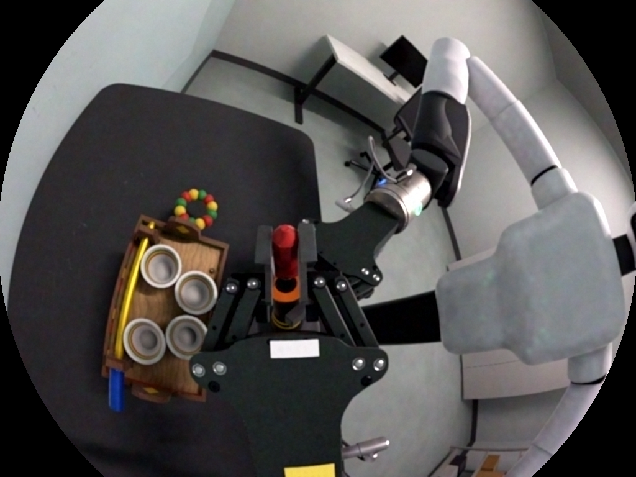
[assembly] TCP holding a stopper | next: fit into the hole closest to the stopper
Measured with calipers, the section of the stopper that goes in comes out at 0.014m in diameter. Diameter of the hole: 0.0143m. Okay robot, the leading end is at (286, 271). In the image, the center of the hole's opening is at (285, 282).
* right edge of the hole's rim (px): (296, 282)
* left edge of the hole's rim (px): (273, 283)
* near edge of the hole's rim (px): (285, 292)
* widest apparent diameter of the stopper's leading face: 21 px
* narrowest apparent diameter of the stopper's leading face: 18 px
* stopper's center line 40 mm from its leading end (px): (285, 235)
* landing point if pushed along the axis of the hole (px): (286, 278)
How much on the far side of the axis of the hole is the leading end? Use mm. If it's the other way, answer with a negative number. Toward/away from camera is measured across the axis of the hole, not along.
3.7
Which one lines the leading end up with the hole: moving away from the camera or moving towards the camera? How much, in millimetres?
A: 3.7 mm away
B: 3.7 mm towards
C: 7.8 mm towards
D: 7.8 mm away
B
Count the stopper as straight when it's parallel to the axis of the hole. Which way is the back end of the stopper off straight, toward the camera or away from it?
Toward the camera, by 7°.
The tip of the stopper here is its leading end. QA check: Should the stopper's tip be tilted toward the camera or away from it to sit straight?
The tip should be tilted 7° toward the camera.
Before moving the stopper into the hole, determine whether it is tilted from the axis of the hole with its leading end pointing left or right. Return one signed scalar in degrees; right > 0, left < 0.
0
